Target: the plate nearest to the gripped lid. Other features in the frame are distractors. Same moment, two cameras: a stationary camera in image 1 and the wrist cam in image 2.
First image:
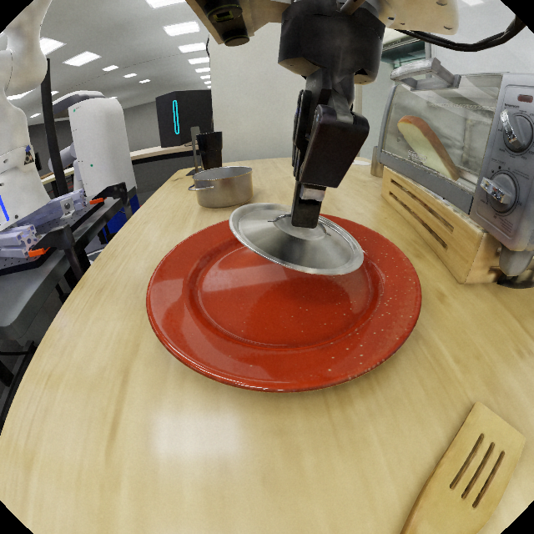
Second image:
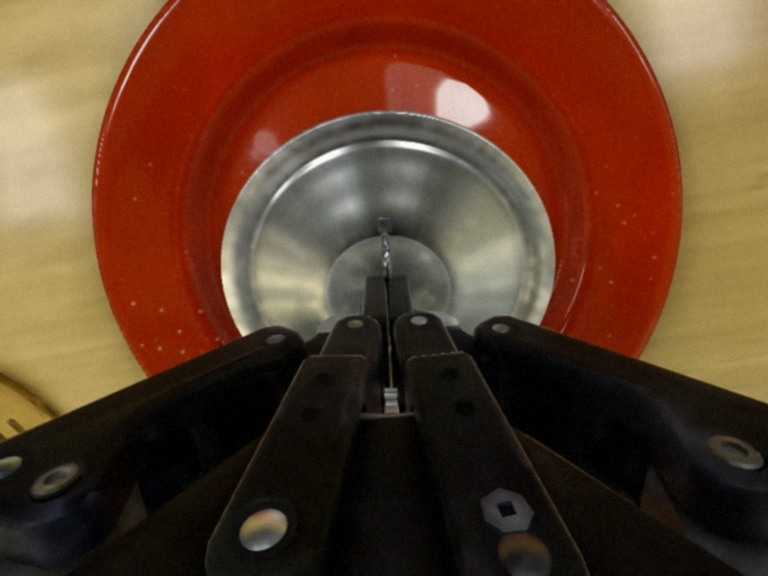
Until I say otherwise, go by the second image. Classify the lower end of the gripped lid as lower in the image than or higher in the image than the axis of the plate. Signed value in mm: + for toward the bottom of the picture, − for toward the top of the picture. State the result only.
13.1
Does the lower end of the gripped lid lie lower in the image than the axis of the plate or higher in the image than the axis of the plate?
lower
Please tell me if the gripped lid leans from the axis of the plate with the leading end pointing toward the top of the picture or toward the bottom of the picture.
up
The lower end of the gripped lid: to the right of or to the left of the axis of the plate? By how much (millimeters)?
0.2 mm right
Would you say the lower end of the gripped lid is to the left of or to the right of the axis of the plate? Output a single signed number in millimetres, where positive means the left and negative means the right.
-0.2
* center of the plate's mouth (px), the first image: (282, 260)
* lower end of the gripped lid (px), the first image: (297, 236)
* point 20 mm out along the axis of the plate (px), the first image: (282, 241)
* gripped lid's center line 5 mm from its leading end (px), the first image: (298, 231)
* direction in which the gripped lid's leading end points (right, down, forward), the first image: [-0.23, 0.80, 0.55]
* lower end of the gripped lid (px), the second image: (387, 283)
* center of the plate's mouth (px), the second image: (386, 243)
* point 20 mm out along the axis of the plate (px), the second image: (386, 247)
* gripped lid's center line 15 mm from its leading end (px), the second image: (388, 302)
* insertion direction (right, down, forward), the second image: [0.01, -0.19, 0.98]
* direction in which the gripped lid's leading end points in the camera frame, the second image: [-0.01, -0.46, 0.89]
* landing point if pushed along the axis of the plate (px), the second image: (387, 273)
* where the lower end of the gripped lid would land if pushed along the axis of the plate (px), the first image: (296, 260)
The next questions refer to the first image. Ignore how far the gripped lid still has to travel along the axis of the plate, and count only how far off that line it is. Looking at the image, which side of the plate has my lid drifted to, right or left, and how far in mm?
Right, 13.0 mm
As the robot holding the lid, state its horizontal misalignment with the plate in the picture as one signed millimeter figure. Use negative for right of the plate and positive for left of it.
-13.0 mm
